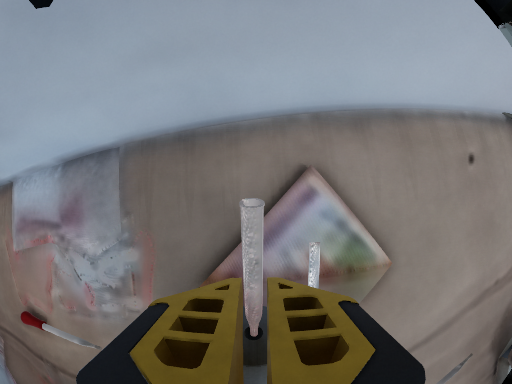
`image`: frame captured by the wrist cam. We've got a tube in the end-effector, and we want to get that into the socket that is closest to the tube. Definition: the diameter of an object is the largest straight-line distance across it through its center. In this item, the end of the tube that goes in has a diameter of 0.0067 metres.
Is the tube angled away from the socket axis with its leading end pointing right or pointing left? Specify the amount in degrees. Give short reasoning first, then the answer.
Leading end at (254, 333)
50 mm back along its center line: (252, 238)
If it were straight, that would be at (252, 238)
The difference has a component of 0.2 px left
At about 3.24 px/mm, that's 0.2 / 3.24 = 0.1 mm
Its rear end leans asin(0.1 / 50) = 0° that way
Answer: 0°
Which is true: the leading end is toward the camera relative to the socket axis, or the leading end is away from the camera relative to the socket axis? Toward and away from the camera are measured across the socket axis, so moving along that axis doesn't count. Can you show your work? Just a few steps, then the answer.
Leading end at (254, 333), socket at (253, 332)
Gap along the axis ≈ 2.5 mm
Pushed straight in, it lands at (254, 336)
Its miss has a component of 3.8 px toward the camera
Scale that way ≈ 1.75 px/mm
Offset = 3.8 / 1.75 = 2.2 mm
Answer: toward
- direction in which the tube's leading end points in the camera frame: [0.00, 0.94, 0.35]
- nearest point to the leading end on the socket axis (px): (253, 329)
